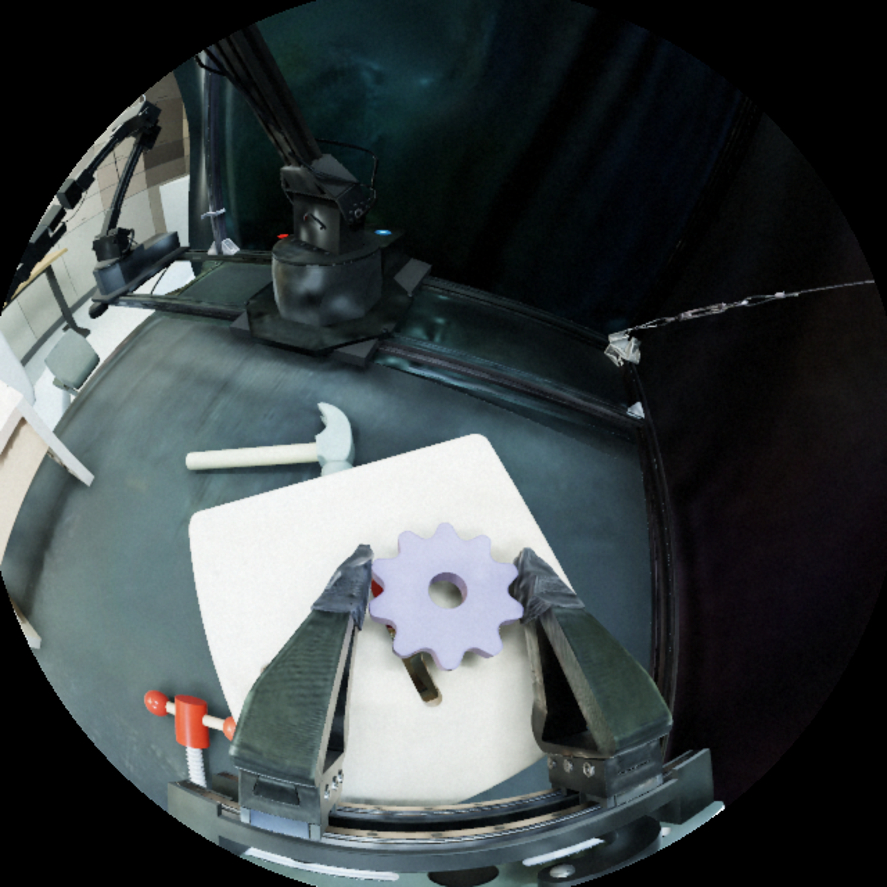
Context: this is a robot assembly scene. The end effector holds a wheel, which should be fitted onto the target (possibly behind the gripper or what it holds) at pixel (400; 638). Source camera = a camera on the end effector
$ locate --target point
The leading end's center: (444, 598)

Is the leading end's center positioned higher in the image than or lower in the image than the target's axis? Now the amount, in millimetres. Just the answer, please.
Higher, 15.3 mm
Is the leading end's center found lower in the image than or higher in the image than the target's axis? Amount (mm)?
Higher, 15.3 mm
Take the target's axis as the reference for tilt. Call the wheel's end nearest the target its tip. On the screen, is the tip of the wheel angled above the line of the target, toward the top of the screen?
No
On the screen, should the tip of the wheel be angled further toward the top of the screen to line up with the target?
Yes
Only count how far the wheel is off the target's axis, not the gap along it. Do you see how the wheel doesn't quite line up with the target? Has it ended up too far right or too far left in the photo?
It's ended up too far right.
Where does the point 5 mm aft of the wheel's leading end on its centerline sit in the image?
(446, 593)
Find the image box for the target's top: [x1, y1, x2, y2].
[186, 430, 627, 844]
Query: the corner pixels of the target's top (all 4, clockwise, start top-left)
(186, 512), (483, 430), (627, 692), (304, 844)
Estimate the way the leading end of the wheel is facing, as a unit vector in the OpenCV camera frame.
[-0.15, 0.71, 0.69]
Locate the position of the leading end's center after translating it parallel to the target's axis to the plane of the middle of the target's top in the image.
(440, 600)
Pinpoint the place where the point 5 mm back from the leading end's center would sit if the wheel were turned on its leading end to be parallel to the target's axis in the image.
(446, 596)
